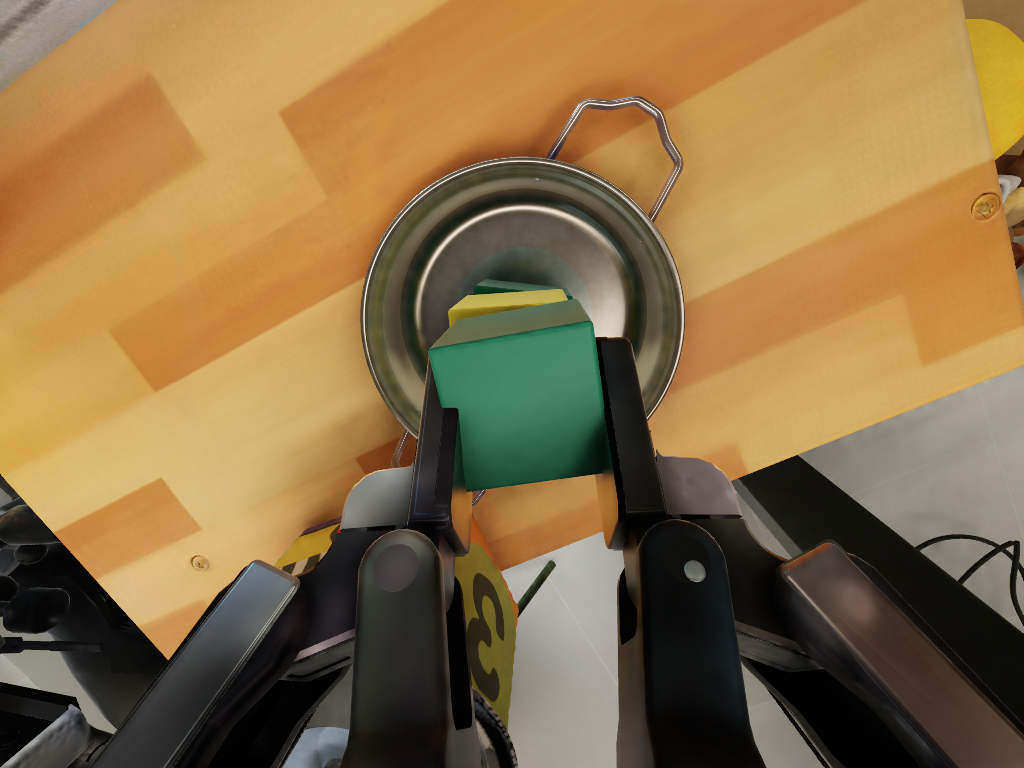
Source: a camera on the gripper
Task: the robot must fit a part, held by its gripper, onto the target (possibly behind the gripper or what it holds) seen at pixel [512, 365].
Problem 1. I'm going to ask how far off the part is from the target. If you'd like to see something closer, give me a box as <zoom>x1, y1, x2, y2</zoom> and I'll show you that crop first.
<zoom>390, 220, 630, 460</zoom>
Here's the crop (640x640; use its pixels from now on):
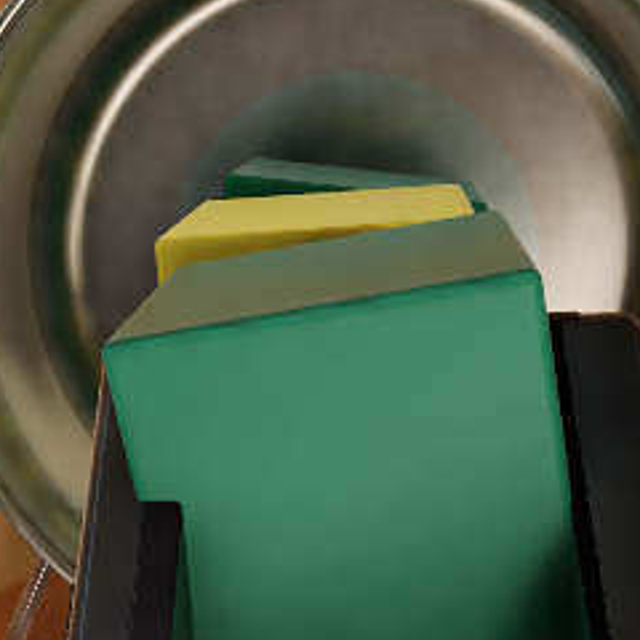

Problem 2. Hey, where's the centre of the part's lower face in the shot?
(363, 395)

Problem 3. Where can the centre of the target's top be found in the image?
(327, 388)

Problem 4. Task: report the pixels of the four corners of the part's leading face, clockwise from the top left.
(172, 266), (501, 207), (545, 519), (239, 565)

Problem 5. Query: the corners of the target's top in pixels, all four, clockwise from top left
(150, 238), (482, 216), (493, 529), (185, 544)

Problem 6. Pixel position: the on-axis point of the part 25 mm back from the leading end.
(356, 493)

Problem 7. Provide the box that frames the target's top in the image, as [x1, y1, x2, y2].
[150, 216, 493, 544]

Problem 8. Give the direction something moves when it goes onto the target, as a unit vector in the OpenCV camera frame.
[0.05, -0.30, 0.95]

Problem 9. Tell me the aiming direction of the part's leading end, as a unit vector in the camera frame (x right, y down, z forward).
[0.05, -0.31, 0.95]

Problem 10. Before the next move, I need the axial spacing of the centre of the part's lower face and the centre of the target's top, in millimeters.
1.2 mm

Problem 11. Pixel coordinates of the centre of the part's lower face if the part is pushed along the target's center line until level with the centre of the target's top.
(364, 392)

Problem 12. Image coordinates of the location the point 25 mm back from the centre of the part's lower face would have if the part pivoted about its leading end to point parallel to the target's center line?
(357, 489)

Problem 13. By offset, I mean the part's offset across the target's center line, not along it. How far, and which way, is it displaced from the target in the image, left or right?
3.4 mm right

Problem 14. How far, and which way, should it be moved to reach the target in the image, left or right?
3.4 mm left

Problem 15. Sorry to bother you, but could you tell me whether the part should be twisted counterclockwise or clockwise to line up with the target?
Clockwise

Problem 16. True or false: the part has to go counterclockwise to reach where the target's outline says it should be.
False.

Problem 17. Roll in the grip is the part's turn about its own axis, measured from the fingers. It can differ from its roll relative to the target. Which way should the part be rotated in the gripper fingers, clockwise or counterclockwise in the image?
Clockwise
